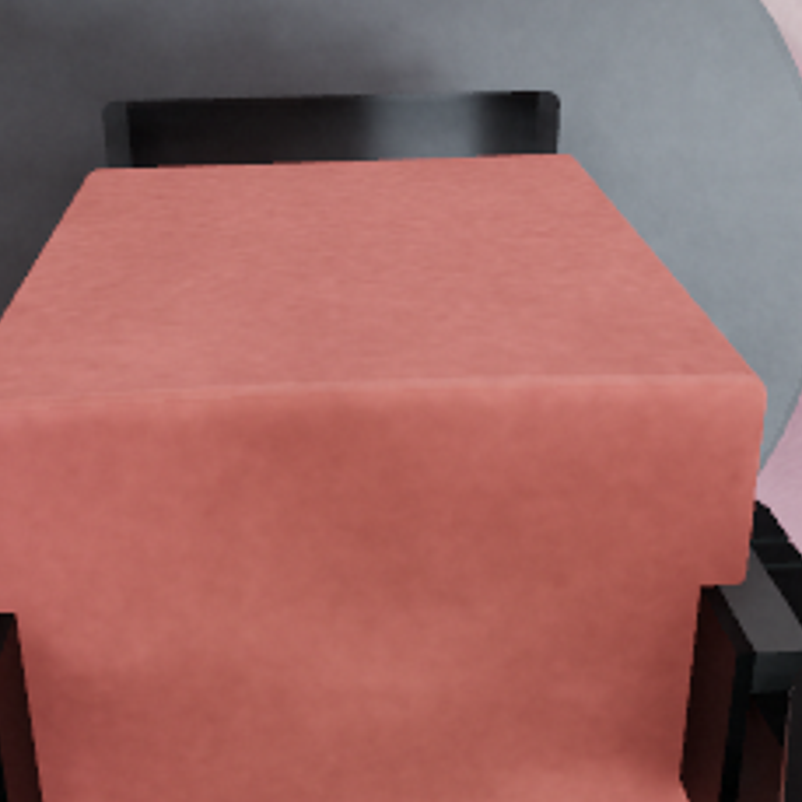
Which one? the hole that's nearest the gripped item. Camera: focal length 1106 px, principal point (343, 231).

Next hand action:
It's lined up and straight, so slide it straight in.
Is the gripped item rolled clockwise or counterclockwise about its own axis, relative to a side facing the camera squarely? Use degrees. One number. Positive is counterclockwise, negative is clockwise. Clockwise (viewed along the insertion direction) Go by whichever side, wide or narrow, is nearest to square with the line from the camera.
-2
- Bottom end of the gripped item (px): (338, 381)
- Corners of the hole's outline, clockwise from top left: (99, 100), (561, 90), (541, 490), (139, 499)
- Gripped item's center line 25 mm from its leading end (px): (344, 470)
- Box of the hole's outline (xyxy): [99, 90, 561, 499]
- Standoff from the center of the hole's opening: 27 mm
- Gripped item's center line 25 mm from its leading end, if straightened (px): (338, 474)
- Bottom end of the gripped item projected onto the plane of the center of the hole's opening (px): (337, 308)
